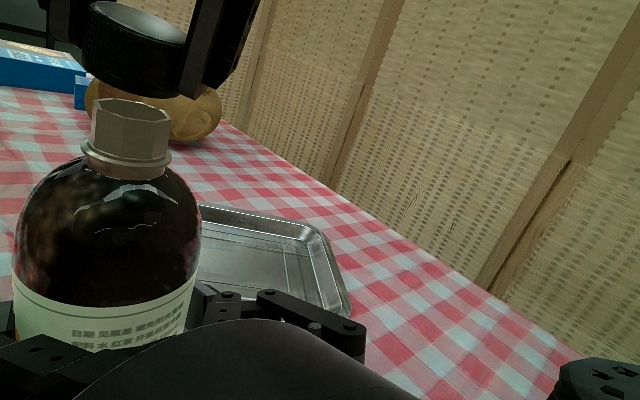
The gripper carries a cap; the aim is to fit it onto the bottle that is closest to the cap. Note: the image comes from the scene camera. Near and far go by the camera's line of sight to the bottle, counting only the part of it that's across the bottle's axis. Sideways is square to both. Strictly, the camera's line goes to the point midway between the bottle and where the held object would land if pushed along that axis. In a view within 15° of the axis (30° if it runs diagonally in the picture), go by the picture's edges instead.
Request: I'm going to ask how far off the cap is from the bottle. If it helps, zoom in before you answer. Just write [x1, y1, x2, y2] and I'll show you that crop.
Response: [40, 20, 200, 180]
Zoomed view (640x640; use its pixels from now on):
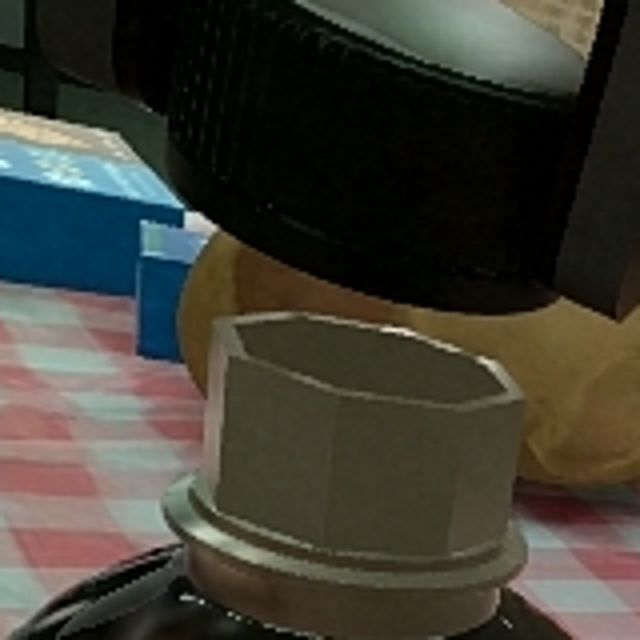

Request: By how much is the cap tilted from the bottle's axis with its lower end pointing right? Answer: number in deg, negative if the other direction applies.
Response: -4

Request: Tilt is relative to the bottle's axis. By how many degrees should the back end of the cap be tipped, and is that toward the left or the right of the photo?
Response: 4°, toward the left.

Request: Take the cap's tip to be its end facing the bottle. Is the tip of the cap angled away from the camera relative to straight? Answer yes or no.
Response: yes

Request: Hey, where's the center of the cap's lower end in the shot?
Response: (380, 223)

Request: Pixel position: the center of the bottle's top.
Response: (375, 358)

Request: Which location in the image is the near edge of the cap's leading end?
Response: (368, 297)

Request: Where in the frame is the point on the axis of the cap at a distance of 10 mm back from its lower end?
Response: (404, 105)

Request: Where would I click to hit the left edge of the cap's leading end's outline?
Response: (164, 156)

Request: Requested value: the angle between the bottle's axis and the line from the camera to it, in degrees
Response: 75

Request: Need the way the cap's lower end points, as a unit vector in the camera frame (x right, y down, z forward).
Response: [-0.45, 0.76, 0.48]

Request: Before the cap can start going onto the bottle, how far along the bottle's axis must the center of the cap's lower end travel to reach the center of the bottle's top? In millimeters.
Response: 11.6 mm

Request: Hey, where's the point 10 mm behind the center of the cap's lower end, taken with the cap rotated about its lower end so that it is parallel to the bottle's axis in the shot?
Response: (394, 97)

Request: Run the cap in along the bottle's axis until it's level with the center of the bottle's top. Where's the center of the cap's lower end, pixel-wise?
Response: (365, 359)
